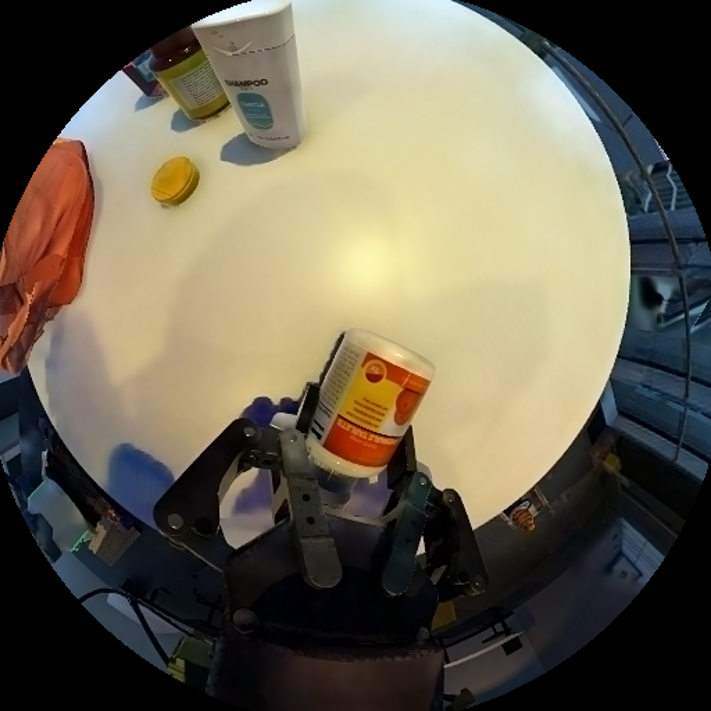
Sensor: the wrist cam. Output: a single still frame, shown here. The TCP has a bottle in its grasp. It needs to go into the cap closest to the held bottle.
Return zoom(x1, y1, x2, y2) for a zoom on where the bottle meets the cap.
zoom(190, 230, 500, 540)
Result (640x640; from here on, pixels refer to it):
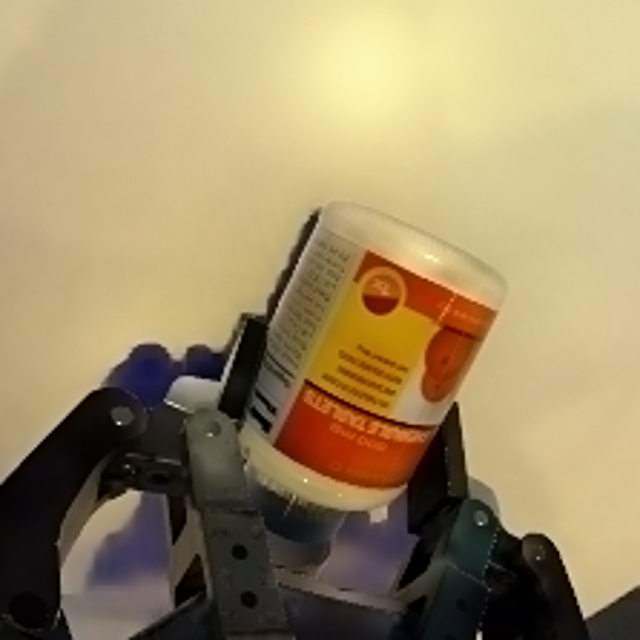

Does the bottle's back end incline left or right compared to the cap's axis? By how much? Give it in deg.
right, 5°

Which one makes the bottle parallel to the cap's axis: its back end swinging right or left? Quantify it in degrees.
left, 5°

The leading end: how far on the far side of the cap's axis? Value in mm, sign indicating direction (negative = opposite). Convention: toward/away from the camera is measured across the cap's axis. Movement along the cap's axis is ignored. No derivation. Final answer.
-9.7

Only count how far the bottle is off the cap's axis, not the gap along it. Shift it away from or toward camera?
Away

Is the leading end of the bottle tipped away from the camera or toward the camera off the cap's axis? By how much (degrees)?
toward, 6°

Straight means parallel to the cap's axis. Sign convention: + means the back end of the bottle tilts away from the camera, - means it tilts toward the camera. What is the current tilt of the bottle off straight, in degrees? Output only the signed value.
+6
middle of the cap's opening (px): (277, 529)
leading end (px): (286, 507)
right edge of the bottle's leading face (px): (337, 530)
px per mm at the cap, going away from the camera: 1.7
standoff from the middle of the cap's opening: 18.1 mm
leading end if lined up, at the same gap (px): (293, 491)
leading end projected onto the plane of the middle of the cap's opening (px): (271, 546)
